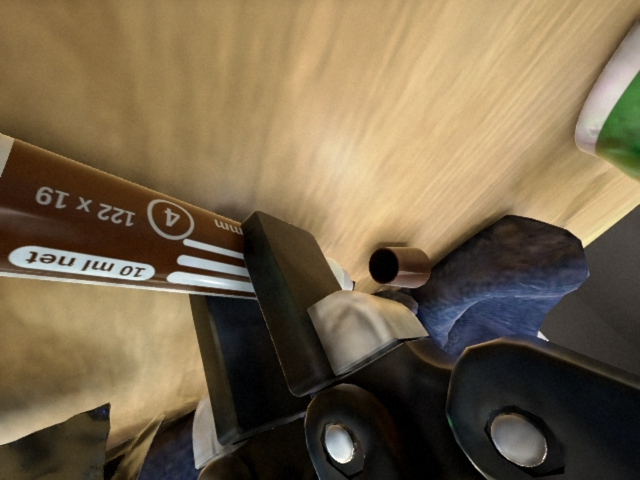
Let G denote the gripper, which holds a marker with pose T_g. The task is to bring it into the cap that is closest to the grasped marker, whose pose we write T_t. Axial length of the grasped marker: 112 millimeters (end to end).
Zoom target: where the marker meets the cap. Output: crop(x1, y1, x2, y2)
crop(280, 220, 420, 360)
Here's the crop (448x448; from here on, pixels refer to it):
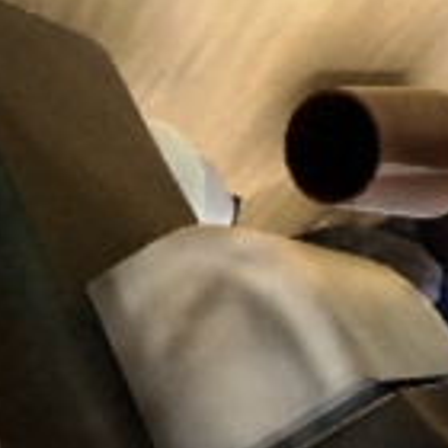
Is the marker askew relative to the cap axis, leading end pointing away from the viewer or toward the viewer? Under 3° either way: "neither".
Away
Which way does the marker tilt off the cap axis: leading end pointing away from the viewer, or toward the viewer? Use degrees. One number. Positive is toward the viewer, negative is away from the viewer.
-11
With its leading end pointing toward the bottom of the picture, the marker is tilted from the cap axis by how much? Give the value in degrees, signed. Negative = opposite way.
8
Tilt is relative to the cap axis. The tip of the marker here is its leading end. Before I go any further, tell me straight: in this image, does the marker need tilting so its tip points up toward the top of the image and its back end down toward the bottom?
Yes
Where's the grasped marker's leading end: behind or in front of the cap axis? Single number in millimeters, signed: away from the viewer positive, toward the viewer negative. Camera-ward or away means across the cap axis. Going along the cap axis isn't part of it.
7
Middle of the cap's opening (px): [330, 146]
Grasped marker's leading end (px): [237, 212]
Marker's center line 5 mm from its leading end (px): [217, 207]
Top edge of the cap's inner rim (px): [329, 92]
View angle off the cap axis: 35°
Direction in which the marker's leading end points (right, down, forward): [0.58, 0.25, 0.77]
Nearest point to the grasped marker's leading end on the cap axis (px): [281, 143]
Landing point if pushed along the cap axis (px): [287, 211]
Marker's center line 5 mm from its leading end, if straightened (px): [210, 213]
